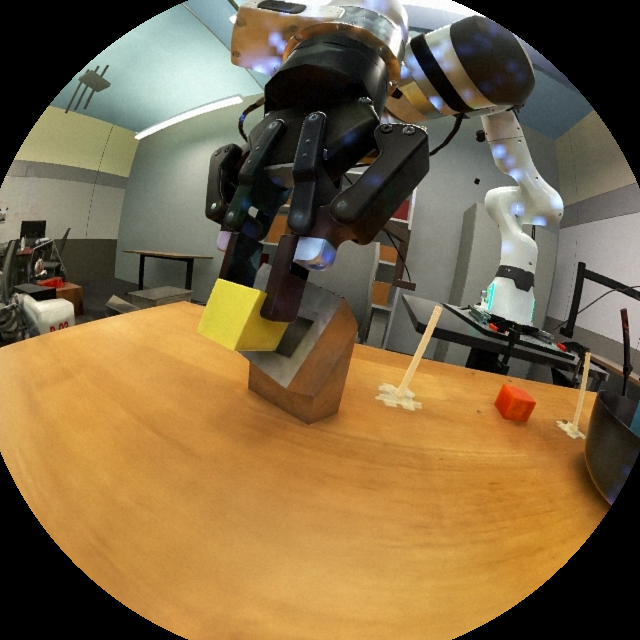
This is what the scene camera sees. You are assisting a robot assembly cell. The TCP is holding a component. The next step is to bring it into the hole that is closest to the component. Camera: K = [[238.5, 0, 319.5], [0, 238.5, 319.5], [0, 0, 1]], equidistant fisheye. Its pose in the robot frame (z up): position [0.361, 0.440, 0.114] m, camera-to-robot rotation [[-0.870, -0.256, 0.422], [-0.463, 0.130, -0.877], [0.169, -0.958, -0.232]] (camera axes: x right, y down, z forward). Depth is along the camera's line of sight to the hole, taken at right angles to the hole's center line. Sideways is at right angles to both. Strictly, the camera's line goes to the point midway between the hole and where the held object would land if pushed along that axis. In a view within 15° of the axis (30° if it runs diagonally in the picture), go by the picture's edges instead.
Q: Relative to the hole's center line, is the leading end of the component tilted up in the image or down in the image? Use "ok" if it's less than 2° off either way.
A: up
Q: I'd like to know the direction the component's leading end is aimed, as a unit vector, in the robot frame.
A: [0.04, -0.97, -0.26]
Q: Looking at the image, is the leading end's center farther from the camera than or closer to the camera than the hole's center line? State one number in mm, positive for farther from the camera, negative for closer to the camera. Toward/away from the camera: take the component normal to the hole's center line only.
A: 6.4
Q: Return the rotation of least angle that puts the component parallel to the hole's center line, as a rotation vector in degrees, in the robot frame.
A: [15, 1, -1]
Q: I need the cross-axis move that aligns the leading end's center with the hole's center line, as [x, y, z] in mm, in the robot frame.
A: [-6.8, -0.4, 0.6]
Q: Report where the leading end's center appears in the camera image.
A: (266, 321)
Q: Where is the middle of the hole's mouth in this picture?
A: (282, 328)
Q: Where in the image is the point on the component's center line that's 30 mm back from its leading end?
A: (229, 314)
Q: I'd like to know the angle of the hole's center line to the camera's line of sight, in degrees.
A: 34°
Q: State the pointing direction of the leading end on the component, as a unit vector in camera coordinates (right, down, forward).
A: [0.37, 0.11, 0.92]
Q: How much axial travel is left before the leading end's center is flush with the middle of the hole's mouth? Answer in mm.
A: 7.4 mm
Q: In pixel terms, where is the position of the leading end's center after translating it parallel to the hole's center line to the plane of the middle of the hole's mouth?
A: (272, 326)
